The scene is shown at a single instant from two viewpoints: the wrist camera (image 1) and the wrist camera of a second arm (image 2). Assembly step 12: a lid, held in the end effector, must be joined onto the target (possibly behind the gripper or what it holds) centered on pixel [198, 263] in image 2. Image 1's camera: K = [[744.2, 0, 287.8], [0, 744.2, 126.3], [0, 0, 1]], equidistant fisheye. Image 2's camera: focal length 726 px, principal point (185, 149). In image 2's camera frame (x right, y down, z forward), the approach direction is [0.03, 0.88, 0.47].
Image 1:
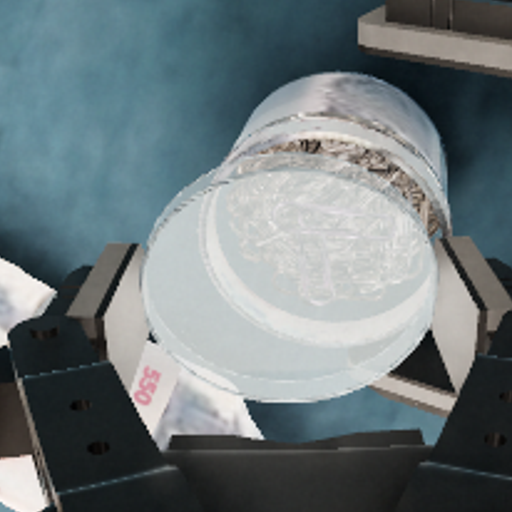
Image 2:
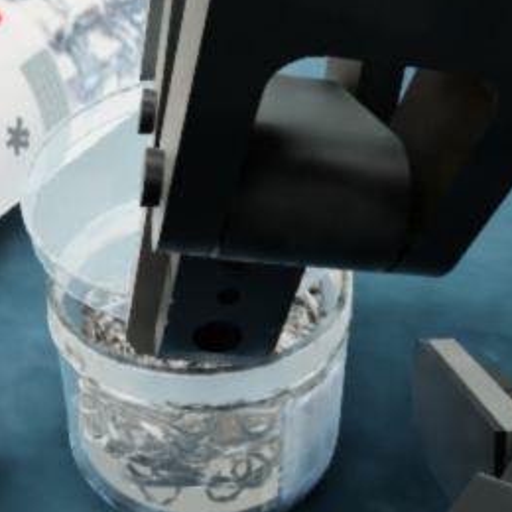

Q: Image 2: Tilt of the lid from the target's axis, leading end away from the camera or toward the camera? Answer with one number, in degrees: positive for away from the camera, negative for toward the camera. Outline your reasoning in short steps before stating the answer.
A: If it were straight, the lid would be seen about 58° from end-on
It's seen about 48° from end-on
Its back end leans 58 - 48 = 10° toward the camera, so its leading end points away from the camera
Answer: 10
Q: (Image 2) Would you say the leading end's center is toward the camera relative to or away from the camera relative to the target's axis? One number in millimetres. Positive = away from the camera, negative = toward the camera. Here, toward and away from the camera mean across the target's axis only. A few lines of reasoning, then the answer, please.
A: Image 2: leading end at (192, 194), target at (198, 263)
Image 1: leading end at (288, 279), target at (322, 249)
Let g be the gap along the axis, d the offset away from image 2's camera, and s the offset to the right in image 2
s ≈ -0.7 mm
In image 2 it looks 12.7 mm out along the axis: 0.8 g + 0.61 d = 12.7
In image 1 it looks -5.3 mm across the axis (right is positive): -0.98 d - 0.18 s = -5.3
Solving: g = 11.7 mm, d = 5.5 mm
Answer: 5.5
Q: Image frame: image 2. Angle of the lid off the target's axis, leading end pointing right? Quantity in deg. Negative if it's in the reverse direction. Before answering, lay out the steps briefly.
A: Leading end at (192, 194)
10 mm back along its center line: (188, 153)
If it were straight, that would be at (190, 148)
The difference has a component of 2.8 px left
At about 5.53 px/mm, that's 2.8 / 5.53 = 0.5 mm
Its back end leans asin(0.5 / 10) = 3° that way, so its leading end points right
Answer: 3
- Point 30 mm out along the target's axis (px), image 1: (301, 333)
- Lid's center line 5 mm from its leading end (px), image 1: (289, 294)
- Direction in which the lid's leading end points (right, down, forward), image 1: [-0.02, -0.44, 0.90]
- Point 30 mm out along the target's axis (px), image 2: (194, 120)
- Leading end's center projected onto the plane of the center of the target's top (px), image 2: (194, 245)
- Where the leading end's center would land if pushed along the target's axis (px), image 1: (297, 250)
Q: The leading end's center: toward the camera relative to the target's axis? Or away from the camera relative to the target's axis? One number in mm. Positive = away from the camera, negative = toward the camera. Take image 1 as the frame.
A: 1.9
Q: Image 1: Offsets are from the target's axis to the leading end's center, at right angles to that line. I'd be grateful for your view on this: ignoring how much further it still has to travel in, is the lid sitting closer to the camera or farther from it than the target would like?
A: farther
